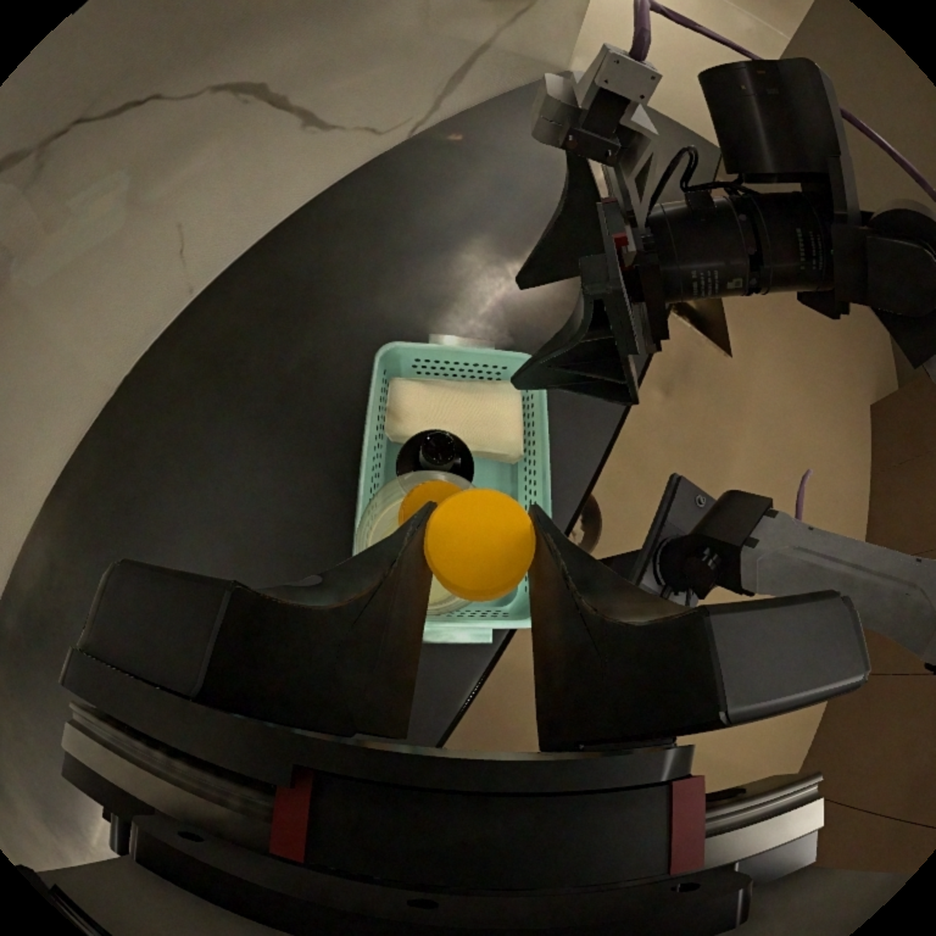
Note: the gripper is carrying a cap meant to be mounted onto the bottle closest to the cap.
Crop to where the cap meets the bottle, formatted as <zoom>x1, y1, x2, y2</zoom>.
<zoom>280, 420, 550, 690</zoom>
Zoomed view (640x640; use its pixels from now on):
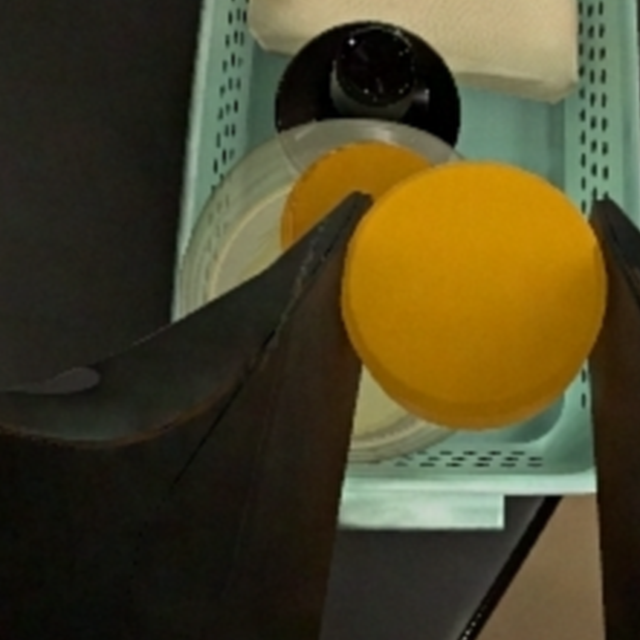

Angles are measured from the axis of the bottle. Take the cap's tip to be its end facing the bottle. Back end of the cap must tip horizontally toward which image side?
Right

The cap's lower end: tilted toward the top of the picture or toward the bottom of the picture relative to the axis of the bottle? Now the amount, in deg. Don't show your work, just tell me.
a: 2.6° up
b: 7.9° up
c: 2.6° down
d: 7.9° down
d

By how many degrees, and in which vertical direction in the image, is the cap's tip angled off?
7.9° down

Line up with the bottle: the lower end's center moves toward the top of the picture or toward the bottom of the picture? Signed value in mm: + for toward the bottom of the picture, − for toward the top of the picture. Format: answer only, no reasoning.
-16.4

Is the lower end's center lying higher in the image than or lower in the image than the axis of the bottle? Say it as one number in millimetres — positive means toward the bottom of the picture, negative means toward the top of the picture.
16.4

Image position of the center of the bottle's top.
[375, 223]

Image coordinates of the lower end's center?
[474, 311]

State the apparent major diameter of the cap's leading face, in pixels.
242

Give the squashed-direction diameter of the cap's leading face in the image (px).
231

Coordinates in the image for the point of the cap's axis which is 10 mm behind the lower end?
[473, 292]

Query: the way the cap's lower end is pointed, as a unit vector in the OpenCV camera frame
[0.04, 0.43, 0.90]

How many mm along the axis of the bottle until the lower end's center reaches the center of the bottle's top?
Can't tell exactly when looking along the axis: probably 11 to 28 mm. A look from the side would settle it.

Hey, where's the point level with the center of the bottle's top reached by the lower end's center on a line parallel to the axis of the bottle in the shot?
[450, 326]

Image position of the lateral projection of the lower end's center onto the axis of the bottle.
[386, 190]
